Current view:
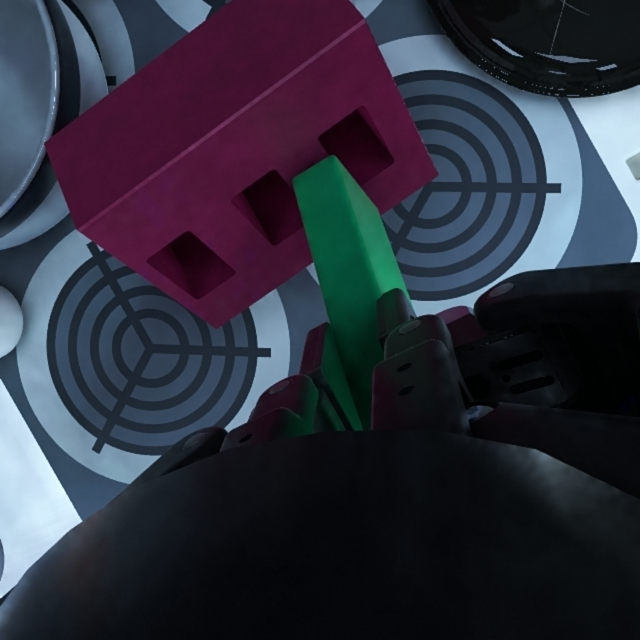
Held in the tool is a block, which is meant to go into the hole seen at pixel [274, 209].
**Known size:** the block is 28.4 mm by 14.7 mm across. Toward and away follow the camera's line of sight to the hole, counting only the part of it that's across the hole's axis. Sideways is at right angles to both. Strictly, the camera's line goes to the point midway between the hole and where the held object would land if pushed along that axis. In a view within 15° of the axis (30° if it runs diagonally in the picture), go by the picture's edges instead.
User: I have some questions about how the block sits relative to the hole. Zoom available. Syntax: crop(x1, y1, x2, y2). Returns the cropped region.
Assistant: crop(190, 40, 550, 400)
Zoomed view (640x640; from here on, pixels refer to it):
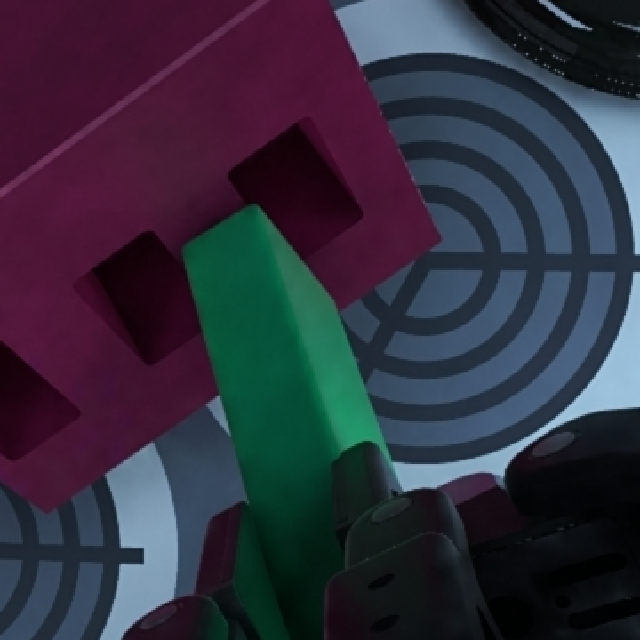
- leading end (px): [259, 273]
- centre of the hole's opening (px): [149, 301]
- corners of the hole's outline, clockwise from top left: [69, 285], [150, 227], [222, 316], [149, 368]
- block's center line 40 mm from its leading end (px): [315, 451]
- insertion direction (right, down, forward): [-0.42, -0.75, 0.51]
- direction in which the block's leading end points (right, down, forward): [-0.20, -0.76, 0.61]
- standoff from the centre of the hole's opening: 6.3 mm
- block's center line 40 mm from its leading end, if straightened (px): [373, 447]
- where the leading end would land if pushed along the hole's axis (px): [242, 248]
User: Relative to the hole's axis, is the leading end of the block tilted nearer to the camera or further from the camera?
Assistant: further
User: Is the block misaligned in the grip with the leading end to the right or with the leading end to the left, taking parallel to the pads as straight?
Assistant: right
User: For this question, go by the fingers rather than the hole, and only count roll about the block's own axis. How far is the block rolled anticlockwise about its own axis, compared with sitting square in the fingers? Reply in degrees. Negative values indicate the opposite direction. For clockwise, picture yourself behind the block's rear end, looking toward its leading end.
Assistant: 6
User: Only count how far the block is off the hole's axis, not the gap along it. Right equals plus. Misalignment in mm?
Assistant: 18.1 mm
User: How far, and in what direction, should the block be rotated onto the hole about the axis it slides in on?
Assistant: 5 degrees clockwise
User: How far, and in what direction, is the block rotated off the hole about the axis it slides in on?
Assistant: 5 degrees counterclockwise
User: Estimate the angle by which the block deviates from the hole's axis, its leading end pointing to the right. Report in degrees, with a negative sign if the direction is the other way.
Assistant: 11
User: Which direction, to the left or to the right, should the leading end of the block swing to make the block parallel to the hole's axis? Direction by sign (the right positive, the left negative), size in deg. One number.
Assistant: -11
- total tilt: 14 deg
